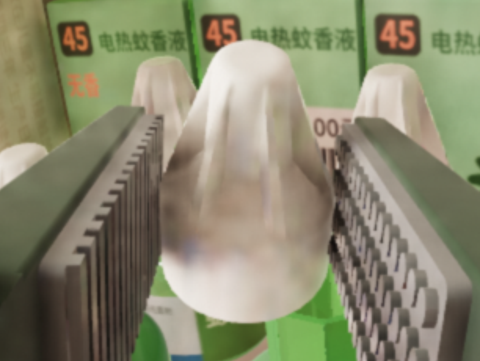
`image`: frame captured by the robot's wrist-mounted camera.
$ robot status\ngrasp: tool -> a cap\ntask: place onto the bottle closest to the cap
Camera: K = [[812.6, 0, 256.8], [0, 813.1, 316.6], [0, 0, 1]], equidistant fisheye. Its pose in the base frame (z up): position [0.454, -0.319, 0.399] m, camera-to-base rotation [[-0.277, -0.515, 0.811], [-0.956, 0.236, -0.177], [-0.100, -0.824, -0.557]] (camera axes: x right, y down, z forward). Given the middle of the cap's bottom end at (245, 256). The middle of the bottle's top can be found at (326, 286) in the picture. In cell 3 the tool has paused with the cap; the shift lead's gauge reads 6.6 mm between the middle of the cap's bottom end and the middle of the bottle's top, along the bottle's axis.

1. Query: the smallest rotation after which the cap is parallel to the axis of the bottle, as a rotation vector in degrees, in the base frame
[-2, 21, 0]
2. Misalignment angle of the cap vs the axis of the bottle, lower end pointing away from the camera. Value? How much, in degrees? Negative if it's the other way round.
19.7
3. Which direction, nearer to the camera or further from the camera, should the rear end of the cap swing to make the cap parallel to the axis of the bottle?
Further
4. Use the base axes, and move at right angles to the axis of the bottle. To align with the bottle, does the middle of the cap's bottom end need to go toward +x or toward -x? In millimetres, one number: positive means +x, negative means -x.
-4.3
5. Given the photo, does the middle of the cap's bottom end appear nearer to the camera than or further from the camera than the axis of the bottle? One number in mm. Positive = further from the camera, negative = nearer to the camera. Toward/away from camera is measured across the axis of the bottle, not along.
1.0
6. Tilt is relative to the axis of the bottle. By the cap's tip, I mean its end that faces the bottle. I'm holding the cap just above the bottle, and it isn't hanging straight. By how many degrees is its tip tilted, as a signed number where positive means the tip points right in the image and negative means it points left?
-7.0°
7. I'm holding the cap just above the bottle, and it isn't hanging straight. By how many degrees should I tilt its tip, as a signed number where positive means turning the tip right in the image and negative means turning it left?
7.0°
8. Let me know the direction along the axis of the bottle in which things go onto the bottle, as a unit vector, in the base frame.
[0.00, 0.00, -1.00]
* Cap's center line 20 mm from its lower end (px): (248, 165)
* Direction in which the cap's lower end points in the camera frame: [-0.03, 0.60, 0.80]
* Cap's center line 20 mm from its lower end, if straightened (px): (230, 142)
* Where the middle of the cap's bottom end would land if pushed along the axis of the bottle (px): (249, 290)
